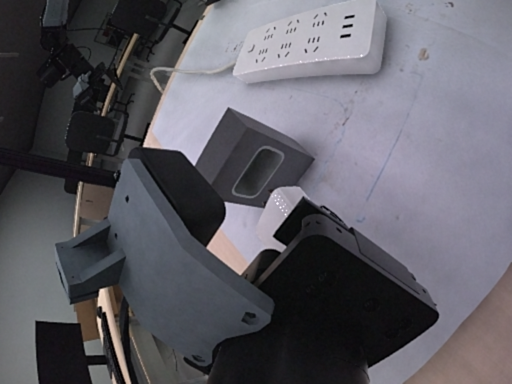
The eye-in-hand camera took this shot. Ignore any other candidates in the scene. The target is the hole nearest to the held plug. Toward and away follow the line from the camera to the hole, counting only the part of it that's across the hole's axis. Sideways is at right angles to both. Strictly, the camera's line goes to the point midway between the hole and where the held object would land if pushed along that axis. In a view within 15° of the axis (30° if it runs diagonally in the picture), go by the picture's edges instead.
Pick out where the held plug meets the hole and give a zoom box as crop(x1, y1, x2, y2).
crop(180, 130, 310, 260)
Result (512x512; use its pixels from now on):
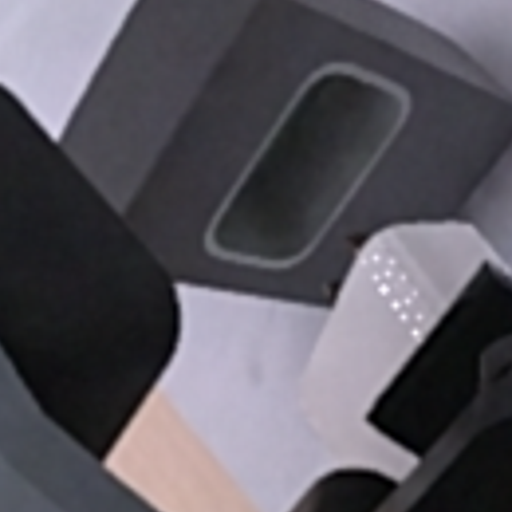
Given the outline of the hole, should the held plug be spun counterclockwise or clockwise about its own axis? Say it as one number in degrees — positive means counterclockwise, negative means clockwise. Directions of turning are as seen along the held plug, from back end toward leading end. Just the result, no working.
-16
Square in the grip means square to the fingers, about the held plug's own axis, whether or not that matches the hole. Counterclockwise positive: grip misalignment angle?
+16°
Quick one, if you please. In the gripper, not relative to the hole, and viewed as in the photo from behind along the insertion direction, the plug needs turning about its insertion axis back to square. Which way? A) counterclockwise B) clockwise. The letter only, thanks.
B
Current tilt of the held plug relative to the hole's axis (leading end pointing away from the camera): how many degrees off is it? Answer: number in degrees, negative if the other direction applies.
1
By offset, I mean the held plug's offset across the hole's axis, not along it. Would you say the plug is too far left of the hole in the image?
Yes
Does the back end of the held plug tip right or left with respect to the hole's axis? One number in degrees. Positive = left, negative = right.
1
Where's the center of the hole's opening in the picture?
(308, 173)
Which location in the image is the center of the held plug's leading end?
(344, 259)
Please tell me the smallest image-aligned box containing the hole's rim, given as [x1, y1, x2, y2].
[213, 72, 402, 260]
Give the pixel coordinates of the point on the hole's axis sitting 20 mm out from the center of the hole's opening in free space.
(351, 229)
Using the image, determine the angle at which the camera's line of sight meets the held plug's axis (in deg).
53°
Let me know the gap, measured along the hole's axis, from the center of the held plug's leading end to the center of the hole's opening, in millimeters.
26 mm
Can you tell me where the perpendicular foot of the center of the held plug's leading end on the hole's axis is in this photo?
(364, 246)
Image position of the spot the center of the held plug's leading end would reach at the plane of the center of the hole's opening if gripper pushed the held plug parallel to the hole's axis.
(290, 184)
